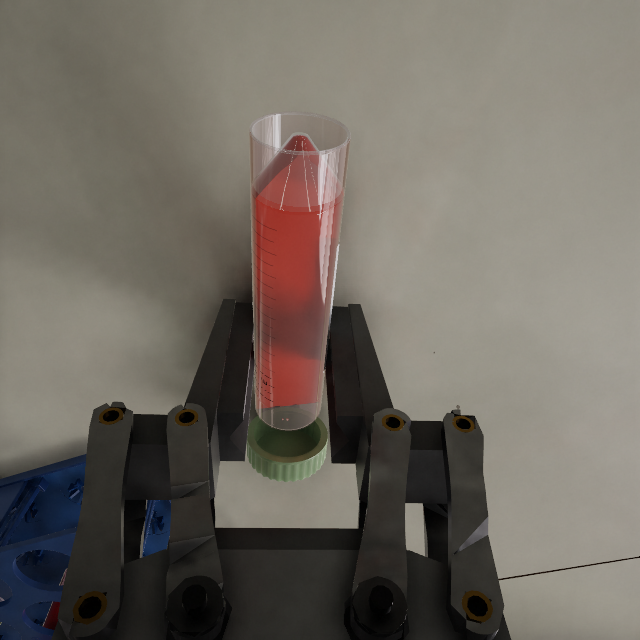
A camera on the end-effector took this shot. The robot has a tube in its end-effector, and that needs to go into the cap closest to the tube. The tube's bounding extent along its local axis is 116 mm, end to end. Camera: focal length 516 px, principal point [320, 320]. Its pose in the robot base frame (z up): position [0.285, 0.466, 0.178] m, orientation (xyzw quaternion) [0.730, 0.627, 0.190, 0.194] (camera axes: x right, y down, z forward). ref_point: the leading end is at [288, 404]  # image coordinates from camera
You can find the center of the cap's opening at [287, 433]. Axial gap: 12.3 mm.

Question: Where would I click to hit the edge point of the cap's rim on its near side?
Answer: [286, 457]
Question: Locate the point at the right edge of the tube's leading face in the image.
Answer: [321, 405]
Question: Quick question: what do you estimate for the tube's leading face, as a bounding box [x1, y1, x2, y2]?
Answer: [255, 379, 321, 431]
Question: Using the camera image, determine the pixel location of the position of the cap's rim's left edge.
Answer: [253, 431]
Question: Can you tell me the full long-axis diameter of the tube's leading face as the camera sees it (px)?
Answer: 66 px
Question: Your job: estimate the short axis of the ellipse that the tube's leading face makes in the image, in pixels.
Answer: 52 px
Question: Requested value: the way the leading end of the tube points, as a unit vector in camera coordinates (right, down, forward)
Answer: [-0.07, 0.73, 0.67]
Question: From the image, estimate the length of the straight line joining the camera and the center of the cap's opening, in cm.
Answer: 22.3 cm
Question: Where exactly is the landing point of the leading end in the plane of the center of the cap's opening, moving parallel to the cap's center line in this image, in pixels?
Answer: [287, 426]
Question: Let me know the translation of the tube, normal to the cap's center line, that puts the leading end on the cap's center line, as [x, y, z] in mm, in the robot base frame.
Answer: [0.0, 0.2, 4.0]
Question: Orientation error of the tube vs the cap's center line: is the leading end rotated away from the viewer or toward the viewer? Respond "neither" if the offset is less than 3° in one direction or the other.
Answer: Away
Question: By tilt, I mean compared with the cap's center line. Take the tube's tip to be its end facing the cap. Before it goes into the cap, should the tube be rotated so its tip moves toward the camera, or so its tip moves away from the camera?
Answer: It should be rotated so its tip moves toward the camera.
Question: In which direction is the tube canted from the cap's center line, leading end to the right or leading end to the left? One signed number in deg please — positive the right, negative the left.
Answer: 0
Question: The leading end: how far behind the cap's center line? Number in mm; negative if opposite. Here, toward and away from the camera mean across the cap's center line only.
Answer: 4
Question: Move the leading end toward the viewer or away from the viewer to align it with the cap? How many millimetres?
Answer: Toward, 4 mm
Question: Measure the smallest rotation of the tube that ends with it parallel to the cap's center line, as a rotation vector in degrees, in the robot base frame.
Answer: [-3, -12, 0]
